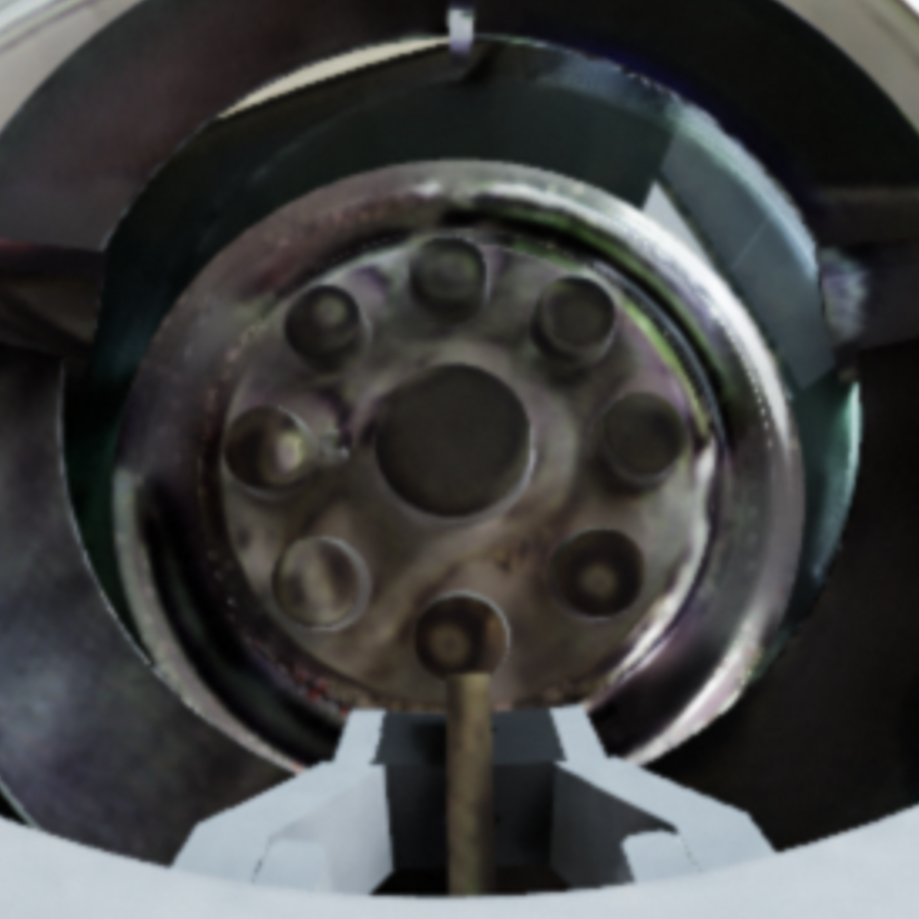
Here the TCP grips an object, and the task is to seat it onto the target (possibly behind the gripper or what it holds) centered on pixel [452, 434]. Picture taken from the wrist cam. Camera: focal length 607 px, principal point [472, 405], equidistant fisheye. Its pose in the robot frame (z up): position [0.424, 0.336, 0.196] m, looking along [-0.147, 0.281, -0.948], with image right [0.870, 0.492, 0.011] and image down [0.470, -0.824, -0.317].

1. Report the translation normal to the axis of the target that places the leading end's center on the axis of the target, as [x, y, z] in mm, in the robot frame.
[1.9, -8.4, 0.0]
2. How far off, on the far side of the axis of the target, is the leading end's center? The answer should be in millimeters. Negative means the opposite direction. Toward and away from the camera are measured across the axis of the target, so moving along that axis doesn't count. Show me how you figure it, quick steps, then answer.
Leading end at [461, 372], target at [452, 434]
Gap along the axis ≈ 22.6 mm
Pushed straight on, it lands at [461, 403]
Its miss has a component of 29.7 px farther from the camera
Scale that way ≈ 3.67 px/mm
Offset = 29.7 / 3.67 = 8.1 mm
Final answer: +8.1
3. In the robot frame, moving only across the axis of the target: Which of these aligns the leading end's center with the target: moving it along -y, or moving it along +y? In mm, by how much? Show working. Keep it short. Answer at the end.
Move right ≈ -2.9 mm, along [0.84, 0.54, 0.00]
Move farther from the camera ≈ -8.1 mm, along [-0.54, 0.84, 0.00]
y: -2.9 × 0.54 + -8.1 × 0.84 = -8.4 mm
Final answer: -y, 8.4 mm
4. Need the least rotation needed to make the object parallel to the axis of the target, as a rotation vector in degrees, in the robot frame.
[-2, -2, 0]
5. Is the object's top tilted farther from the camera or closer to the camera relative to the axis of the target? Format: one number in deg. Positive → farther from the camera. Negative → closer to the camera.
-2
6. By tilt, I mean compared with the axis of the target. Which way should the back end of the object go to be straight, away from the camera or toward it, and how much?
Away from the camera, 2 degrees.
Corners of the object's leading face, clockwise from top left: [39, 380], [459, 38], [879, 374], [468, 871]
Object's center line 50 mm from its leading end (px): [462, 261]
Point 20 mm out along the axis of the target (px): [450, 410]
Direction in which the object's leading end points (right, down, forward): [-0.02, 0.28, 0.96]
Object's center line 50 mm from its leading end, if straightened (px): [459, 251]
